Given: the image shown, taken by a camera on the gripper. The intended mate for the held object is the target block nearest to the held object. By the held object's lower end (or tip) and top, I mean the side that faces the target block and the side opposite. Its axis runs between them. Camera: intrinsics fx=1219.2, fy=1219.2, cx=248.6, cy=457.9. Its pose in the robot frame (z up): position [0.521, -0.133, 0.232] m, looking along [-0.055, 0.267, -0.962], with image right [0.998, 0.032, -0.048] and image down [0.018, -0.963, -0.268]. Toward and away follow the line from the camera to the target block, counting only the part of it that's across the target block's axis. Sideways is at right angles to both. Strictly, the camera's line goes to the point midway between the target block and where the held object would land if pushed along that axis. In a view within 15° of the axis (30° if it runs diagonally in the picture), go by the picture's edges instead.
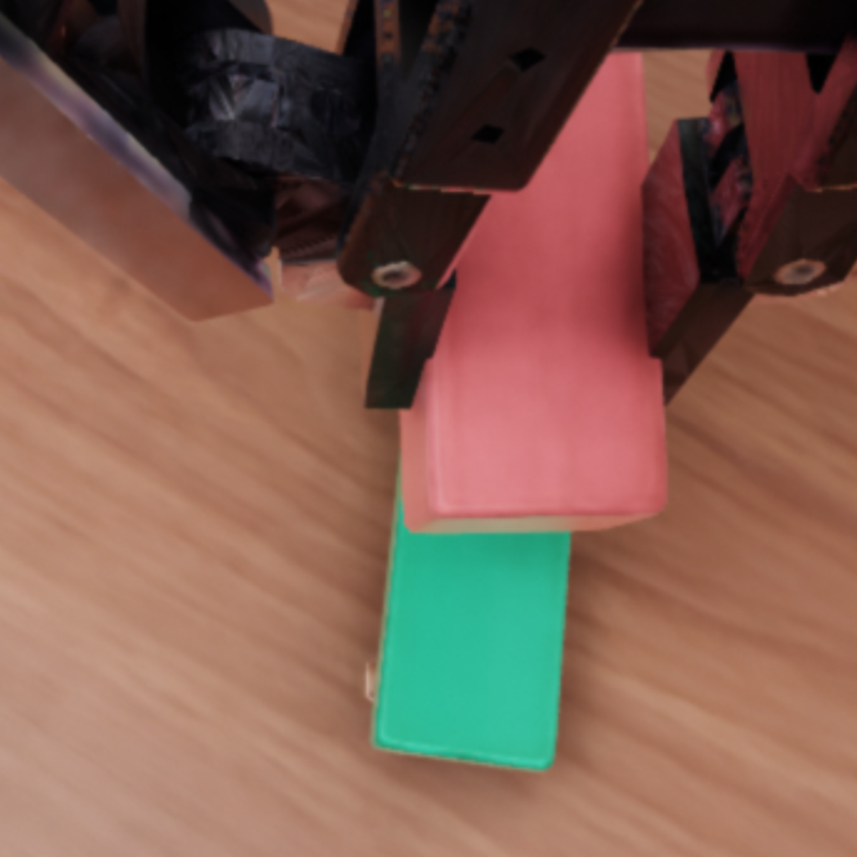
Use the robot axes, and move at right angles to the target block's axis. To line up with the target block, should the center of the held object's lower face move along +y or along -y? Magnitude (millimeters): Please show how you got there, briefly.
Move right ≈ 9.1 mm, along [0.91, -0.42, 0.00]
Move to the far side ≈ -12.8 mm, along [0.42, 0.91, 0.00]
y: 9.1 × -0.42 + -12.8 × 0.91 = -15.5 mm
Answer: 15.5 mm -y
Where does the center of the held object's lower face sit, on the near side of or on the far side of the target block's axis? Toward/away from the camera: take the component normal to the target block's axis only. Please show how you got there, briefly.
Lower end at [494, 327], target block at [488, 482]
Gap along the axis ≈ 30.3 mm
Pushed straight on, it lands at [469, 393]
Its miss has a component of 72.5 px to the far side
Scale that way ≈ 5.67 px/mm
Offset = 72.5 / 5.67 = 12.8 mm
Answer: far side
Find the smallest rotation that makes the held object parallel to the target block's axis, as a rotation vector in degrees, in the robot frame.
[-8, -2, 0]
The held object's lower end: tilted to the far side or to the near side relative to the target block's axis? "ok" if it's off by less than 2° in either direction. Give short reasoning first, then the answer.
Lower end at [494, 327]
20 mm back along its center line: [523, 291]
If it were straight, that would be at [517, 270]
The difference has a component of 16.1 px to the near side
At about 7.11 px/mm, that's 16.1 / 7.11 = 2.3 mm
Its top leans asin(2.3 / 20) = 7° that way, so its lower end points to the far side
Answer: far side
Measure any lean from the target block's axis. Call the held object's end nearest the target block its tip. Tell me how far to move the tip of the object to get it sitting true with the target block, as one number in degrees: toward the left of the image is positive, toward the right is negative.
-5°
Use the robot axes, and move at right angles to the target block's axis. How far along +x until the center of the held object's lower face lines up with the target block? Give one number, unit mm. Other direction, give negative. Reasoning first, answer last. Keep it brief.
Move right ≈ 9.1 mm, along [0.91, -0.42, 0.00]
Move to the far side ≈ -12.8 mm, along [0.42, 0.91, 0.00]
x: 9.1 × 0.91 + -12.8 × 0.42 = 2.9 mm
Answer: 2.9
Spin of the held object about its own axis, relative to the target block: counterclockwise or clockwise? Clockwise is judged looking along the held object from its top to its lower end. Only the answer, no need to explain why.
counterclockwise
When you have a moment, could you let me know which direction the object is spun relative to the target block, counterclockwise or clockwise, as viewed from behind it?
Counterclockwise
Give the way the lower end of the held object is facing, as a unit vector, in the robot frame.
[-0.04, 0.14, -0.99]
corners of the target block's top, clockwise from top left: [427, 226], [593, 243], [557, 772], [372, 747]
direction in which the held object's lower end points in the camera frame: [0.02, 0.13, 0.99]
